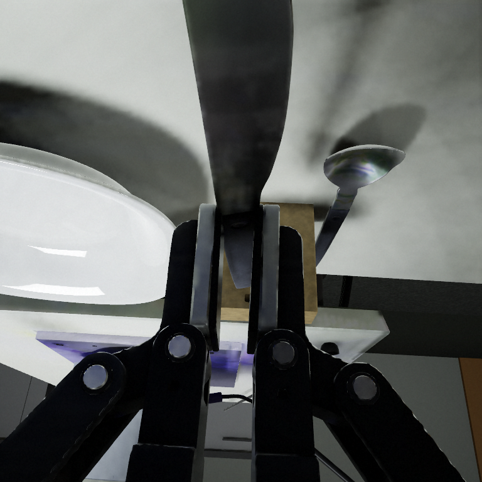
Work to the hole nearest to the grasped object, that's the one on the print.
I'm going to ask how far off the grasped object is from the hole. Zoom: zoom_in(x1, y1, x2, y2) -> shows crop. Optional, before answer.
zoom_in(180, 240, 280, 340)
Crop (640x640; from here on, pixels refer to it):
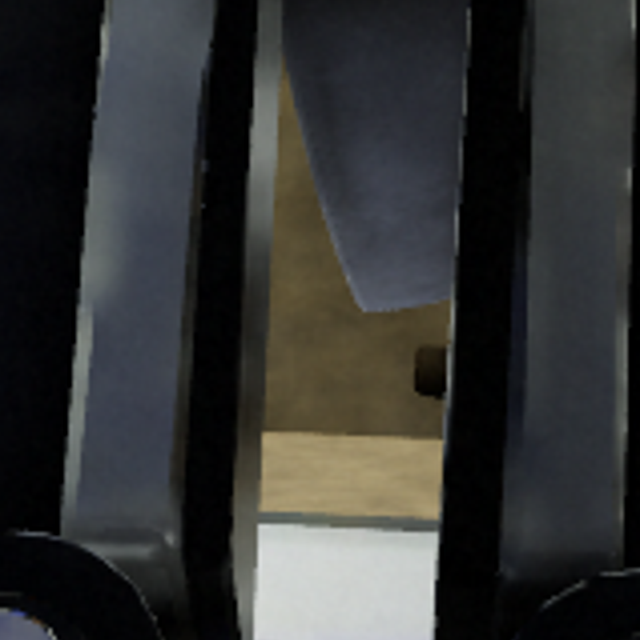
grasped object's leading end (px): (409, 288)
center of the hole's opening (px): (477, 375)
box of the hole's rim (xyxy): [413, 345, 540, 403]
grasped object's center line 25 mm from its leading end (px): (405, 229)
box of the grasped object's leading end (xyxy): [355, 261, 463, 313]
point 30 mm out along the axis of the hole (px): (491, 258)
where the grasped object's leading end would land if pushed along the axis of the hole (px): (403, 392)
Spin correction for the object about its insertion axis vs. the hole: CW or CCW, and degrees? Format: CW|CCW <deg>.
CW 12
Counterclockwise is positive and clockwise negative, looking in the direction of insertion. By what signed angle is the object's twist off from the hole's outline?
+12°
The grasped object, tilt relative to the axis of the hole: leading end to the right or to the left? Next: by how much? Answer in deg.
1° right
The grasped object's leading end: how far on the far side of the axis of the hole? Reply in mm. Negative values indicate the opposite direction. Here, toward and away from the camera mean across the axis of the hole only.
-2.3
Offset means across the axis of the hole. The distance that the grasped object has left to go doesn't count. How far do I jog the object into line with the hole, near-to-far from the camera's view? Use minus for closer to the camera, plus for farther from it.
+2.3 mm
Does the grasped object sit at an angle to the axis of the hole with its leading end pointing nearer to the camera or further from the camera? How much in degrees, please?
11° further
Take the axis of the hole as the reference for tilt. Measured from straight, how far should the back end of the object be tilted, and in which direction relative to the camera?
11°, away from the camera
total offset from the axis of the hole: 7.1 mm
